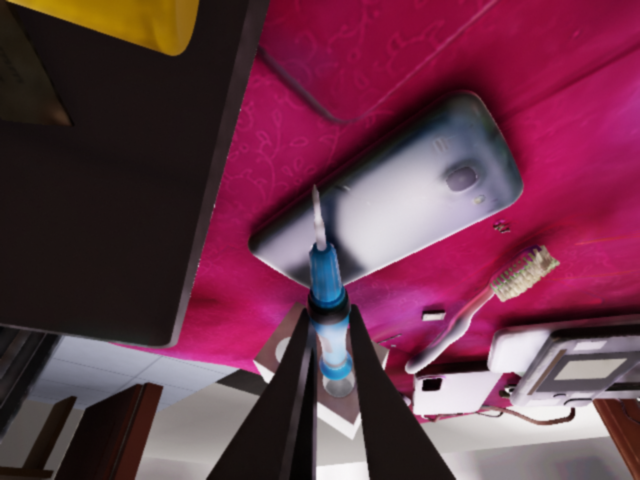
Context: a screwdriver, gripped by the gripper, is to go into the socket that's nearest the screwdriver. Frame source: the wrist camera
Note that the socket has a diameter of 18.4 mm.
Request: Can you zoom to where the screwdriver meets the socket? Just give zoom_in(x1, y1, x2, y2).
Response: zoom_in(270, 280, 400, 410)
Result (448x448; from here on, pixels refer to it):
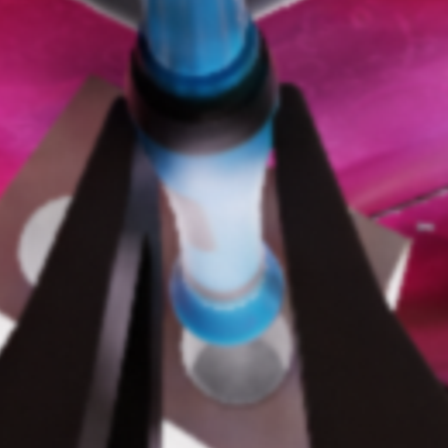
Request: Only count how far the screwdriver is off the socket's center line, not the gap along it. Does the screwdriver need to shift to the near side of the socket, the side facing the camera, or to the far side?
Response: near
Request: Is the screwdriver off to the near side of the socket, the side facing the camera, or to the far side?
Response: far
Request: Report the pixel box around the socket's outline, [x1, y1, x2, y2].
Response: [182, 290, 291, 404]
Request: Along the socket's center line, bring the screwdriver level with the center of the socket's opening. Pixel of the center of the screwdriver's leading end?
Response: (229, 333)
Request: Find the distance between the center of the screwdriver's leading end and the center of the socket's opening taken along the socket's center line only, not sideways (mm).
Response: 20.6
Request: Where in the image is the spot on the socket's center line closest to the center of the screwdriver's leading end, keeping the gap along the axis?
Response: (234, 301)
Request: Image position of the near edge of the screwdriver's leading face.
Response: (230, 348)
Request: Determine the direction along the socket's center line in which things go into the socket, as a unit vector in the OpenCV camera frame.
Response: [0.06, 0.67, 0.74]
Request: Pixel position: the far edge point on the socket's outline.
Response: (232, 290)
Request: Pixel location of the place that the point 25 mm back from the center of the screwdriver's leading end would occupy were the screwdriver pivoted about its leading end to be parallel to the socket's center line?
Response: (222, 221)
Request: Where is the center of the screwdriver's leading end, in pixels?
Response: (226, 288)
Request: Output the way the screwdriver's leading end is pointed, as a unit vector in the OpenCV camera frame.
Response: [0.08, 0.66, 0.75]
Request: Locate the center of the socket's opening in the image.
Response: (236, 345)
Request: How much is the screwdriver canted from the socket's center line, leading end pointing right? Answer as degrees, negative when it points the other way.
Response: +1
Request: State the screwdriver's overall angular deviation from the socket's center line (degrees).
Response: 1
